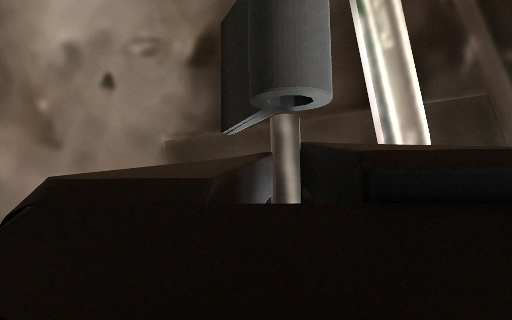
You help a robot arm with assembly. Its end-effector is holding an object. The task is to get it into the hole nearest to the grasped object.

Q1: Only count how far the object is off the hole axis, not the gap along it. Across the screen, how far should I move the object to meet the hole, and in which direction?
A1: 1.5 mm to the right
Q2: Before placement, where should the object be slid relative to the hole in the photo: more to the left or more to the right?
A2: It should be slid more to the right.
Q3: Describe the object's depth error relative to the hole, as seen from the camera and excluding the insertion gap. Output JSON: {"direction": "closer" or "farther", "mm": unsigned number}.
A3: {"direction": "farther", "mm": 8.6}
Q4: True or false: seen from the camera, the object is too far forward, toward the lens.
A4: False
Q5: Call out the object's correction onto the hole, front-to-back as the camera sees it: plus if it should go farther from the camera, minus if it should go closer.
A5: -8.6 mm
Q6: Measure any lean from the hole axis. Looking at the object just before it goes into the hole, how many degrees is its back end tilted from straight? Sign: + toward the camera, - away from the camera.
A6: +5°
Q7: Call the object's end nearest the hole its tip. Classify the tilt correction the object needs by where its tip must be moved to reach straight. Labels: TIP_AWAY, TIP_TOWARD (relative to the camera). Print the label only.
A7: TIP_TOWARD
